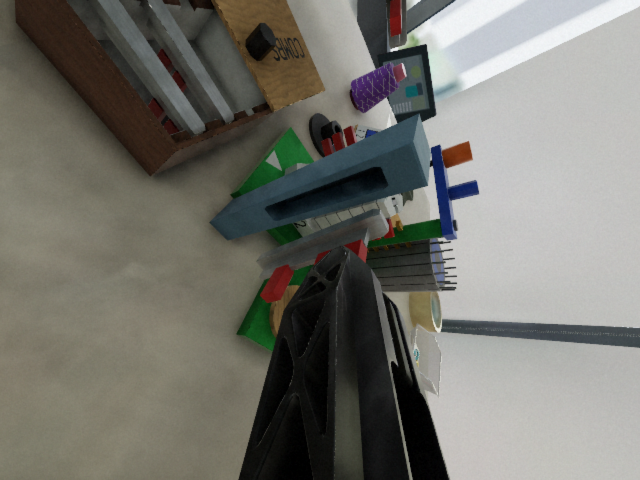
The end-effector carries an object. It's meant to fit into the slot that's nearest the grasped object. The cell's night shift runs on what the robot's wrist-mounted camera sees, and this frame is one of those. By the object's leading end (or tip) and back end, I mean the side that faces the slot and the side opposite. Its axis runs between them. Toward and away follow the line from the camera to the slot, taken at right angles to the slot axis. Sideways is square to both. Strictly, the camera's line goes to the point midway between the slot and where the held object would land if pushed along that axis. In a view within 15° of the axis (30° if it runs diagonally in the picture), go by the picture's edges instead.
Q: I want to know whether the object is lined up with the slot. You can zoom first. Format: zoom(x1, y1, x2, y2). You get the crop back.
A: zoom(230, 100, 470, 340)
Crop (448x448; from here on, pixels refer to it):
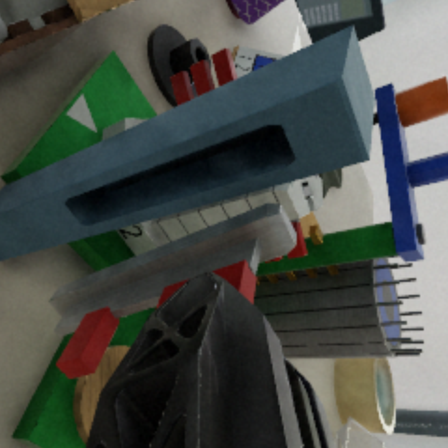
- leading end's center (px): [158, 265]
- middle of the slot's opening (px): [160, 185]
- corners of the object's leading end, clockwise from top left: [53, 288], [279, 197], [299, 235], [75, 313]
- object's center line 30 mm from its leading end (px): [125, 338]
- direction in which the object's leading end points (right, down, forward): [0.25, -0.59, 0.77]
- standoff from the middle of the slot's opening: 19 mm
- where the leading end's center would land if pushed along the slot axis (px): [180, 224]
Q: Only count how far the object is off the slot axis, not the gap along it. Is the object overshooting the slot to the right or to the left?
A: right
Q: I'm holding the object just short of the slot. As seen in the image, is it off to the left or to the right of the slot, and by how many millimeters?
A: To the right, 12 mm
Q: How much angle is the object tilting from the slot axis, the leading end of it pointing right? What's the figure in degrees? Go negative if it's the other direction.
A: -1.2
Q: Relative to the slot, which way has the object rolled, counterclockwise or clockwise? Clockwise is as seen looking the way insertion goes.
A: counterclockwise
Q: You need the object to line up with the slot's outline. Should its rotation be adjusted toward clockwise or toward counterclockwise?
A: It should be adjusted toward clockwise.
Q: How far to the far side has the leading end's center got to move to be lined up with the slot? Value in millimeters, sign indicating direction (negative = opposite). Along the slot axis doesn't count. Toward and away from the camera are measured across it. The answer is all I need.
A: -11
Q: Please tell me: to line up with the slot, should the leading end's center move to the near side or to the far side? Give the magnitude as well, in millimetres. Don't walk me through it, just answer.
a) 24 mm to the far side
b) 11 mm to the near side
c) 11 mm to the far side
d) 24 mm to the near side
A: b
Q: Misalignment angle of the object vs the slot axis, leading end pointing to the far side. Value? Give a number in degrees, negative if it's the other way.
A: +11.5
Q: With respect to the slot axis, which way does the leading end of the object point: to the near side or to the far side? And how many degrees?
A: far side, 11.5°
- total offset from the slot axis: 16 mm
